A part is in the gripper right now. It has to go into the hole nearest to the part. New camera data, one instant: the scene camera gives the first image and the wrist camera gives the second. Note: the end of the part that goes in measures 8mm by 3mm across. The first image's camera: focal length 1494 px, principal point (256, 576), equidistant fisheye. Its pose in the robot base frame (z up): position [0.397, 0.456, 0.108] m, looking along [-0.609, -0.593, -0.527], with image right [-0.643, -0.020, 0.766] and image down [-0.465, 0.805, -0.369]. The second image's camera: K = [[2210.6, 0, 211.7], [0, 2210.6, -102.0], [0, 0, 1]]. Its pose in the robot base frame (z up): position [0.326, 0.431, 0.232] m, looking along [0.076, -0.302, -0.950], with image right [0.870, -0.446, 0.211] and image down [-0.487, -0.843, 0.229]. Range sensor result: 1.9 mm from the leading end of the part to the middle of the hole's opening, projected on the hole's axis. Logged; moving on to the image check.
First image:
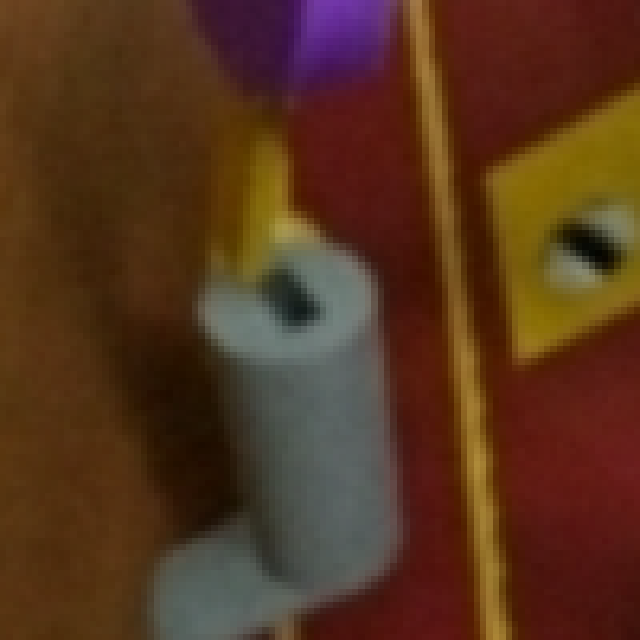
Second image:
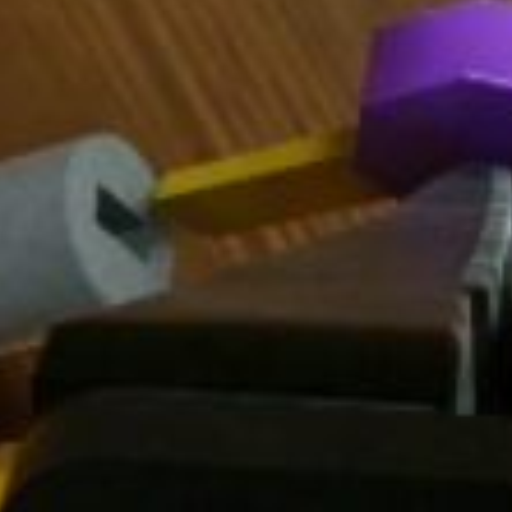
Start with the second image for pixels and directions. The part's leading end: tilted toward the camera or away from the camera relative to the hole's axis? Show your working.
If it were straight, the part would be seen about 61° from end-on
It's seen about 46° from end-on
Its back end leans 61 - 46 = 15° toward the camera, so its leading end points away from the camera
Answer: away

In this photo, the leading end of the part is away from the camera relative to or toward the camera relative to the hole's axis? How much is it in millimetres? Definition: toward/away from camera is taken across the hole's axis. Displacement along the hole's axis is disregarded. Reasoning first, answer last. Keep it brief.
The second image: leading end at (169, 211), hole at (123, 224)
The first image: leading end at (235, 270), hole at (286, 297)
Let g be the gap along the axis, d the offset away from the second image's camera, and s the offset downward in the second image
s ≈ 0.0 mm
In the second image it looks 4.4 mm out along the axis: 0.86 g + 0.51 d = 4.4
In the first image it looks -4.5 mm across the axis (right is positive): -0.82 d + 0.57 s = -4.5
Solving: g = 1.9 mm, d = 5.5 mm
Answer: away, 5.5 mm
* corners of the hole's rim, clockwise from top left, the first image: (248, 279), (285, 263), (326, 316), (288, 332)
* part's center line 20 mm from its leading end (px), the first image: (253, 120)
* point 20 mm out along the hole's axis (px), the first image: (258, 135)
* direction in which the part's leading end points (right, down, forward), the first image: [-0.09, 0.51, 0.86]
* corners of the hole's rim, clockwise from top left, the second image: (97, 181), (151, 227), (148, 266), (93, 221)
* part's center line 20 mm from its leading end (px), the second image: (329, 173)
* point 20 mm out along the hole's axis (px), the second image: (312, 172)
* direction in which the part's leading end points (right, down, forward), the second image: [-0.72, 0.26, 0.65]
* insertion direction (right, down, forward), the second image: [-0.85, 0.29, 0.44]
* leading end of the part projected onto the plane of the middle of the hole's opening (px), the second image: (152, 216)
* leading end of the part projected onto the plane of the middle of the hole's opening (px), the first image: (238, 284)
